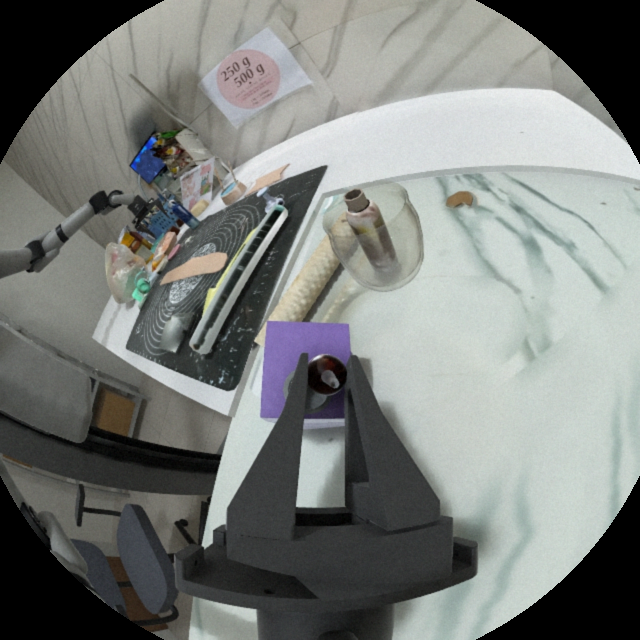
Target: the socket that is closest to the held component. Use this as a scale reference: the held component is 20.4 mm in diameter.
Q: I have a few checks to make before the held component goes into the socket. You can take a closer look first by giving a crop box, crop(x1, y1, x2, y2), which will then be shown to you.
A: crop(250, 250, 430, 430)
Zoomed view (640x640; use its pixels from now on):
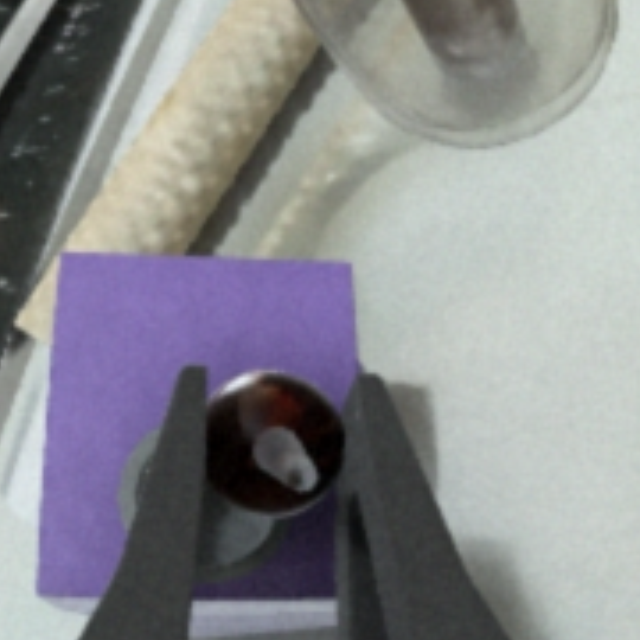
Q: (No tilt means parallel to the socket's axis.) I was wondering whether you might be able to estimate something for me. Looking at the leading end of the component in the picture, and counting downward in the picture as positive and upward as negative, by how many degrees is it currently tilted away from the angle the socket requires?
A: -21°
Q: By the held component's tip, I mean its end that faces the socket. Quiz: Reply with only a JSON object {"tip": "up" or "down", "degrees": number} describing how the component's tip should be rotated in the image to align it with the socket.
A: {"tip": "down", "degrees": 21}
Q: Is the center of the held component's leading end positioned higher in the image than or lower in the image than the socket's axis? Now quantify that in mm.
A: 8.6 mm higher
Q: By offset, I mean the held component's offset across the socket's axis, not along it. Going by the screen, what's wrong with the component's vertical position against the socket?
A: It's high
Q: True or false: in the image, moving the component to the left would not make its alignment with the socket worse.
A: True
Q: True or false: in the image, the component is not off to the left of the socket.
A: True
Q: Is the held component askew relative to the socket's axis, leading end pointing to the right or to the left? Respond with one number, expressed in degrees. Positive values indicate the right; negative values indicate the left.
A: 1
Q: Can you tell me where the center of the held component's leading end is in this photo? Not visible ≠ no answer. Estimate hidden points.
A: (263, 435)
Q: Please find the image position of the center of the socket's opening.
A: (206, 496)
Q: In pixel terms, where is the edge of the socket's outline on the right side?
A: (278, 498)
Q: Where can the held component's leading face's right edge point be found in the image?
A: (328, 437)
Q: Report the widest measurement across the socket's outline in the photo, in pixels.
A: 143
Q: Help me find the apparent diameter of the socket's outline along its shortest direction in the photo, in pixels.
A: 137
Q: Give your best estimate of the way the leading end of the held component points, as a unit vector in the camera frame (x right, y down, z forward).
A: [-0.08, 0.11, 0.99]
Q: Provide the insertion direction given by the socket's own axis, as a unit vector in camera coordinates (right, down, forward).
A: [-0.10, 0.46, 0.88]
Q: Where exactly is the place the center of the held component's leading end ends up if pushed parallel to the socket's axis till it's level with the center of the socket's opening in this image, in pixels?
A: (259, 445)
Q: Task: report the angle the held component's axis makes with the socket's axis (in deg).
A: 21
